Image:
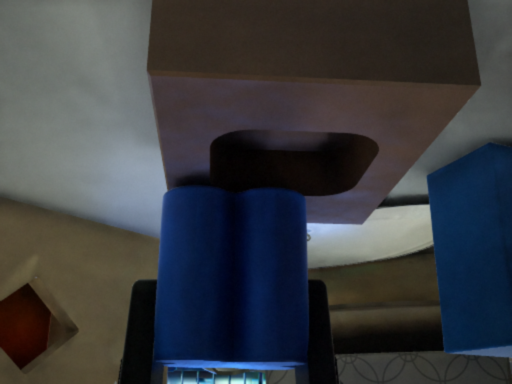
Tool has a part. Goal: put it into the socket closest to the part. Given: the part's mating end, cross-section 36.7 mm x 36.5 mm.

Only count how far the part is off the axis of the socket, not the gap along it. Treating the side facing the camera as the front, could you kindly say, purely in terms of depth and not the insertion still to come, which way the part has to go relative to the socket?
Toward the front
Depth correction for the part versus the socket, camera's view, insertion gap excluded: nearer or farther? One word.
nearer
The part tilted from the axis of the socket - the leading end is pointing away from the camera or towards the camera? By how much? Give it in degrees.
0 deg
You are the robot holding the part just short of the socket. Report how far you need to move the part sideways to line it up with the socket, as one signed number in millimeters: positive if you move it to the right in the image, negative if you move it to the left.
+14.0 mm
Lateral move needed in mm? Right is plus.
14.0 mm
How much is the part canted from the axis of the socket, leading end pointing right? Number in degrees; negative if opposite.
0
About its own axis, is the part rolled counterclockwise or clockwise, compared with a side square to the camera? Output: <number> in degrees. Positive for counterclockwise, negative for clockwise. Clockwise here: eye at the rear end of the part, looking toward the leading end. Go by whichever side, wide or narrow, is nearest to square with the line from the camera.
-3
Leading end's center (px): (233, 209)
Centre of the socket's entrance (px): (288, 167)
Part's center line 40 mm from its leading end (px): (231, 364)
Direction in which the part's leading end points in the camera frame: [0.00, -0.94, 0.35]
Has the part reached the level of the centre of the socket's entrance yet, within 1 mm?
No
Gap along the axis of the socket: 3.1 mm
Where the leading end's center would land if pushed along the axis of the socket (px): (233, 198)
